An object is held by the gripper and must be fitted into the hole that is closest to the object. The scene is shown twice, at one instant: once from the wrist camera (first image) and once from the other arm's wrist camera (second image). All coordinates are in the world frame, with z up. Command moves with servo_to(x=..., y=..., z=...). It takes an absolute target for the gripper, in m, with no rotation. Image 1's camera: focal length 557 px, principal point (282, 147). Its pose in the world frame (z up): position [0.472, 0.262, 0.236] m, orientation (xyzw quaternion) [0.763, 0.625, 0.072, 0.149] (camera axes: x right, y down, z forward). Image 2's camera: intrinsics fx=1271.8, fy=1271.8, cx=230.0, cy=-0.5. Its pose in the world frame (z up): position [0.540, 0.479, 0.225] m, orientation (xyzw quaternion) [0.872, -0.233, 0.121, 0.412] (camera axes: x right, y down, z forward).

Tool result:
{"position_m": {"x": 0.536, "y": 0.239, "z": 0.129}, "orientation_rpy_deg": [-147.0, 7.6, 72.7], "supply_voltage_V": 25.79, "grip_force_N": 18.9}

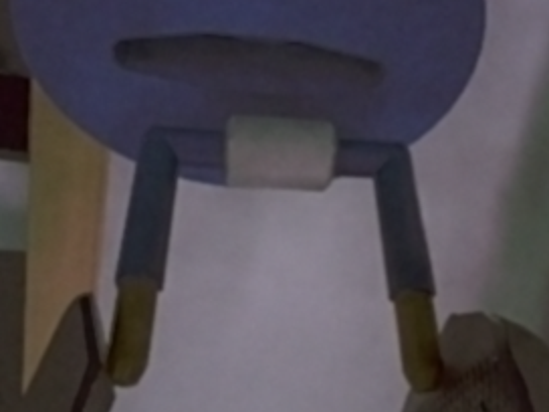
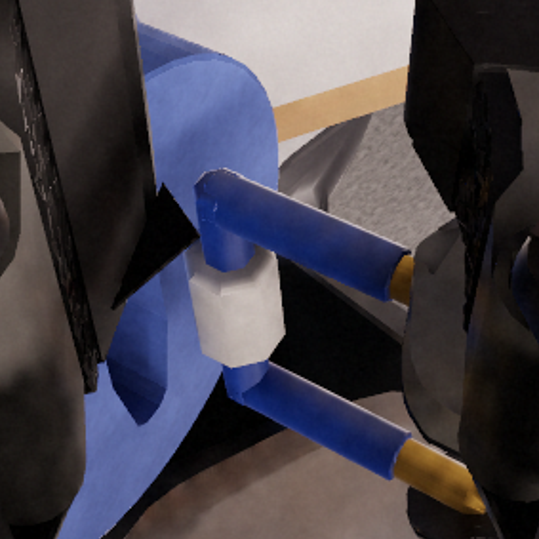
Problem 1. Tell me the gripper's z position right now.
0.129
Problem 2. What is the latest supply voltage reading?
25.79 V
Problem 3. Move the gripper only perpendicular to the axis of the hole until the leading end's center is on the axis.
servo_to(x=0.525, y=0.235, z=0.136)
